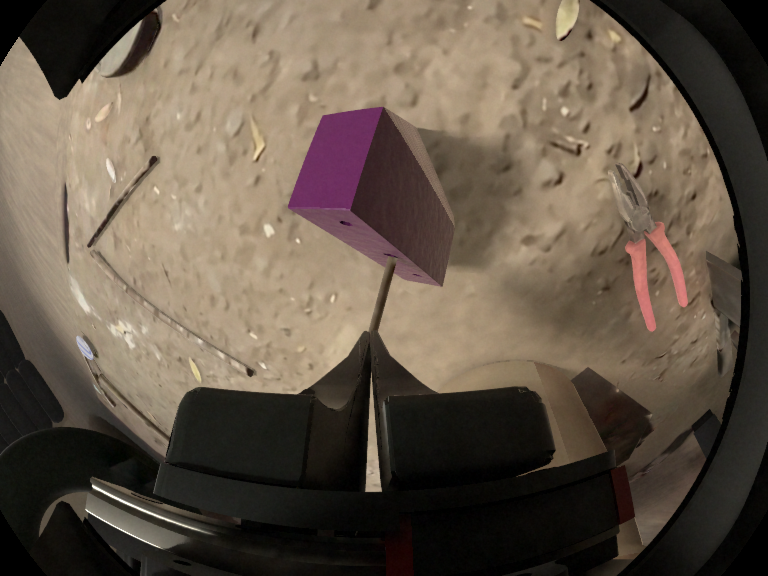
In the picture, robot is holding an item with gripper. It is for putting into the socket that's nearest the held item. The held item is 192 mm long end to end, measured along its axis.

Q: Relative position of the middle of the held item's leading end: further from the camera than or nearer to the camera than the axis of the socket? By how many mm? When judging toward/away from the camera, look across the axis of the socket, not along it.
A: Can't tell exactly from this view: somewhere between 6 mm nearer and 5 mm further. I'd look again from closer, or from another side.
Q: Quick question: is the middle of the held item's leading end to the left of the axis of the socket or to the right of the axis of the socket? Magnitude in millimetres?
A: 2 mm right
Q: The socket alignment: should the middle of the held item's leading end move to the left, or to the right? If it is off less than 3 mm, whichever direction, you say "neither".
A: neither
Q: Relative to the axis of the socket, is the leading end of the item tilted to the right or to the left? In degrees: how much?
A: 1.2° right
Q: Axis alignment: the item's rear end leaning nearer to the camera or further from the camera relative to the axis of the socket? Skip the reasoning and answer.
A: Further
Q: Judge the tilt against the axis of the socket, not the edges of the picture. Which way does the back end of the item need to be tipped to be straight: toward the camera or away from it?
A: The back end needs to be tipped toward the camera.
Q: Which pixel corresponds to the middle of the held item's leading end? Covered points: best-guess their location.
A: (393, 257)
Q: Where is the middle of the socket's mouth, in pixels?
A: (389, 255)
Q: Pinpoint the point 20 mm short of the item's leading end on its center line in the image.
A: (382, 295)
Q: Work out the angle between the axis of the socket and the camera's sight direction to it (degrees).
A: 78.1
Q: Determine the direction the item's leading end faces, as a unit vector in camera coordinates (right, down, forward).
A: [0.26, -0.96, -0.05]
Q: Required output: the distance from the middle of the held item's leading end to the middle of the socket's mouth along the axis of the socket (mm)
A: 1
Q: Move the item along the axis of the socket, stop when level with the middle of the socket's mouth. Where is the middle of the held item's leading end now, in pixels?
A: (393, 255)
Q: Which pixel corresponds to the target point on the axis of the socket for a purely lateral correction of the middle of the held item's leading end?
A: (389, 257)
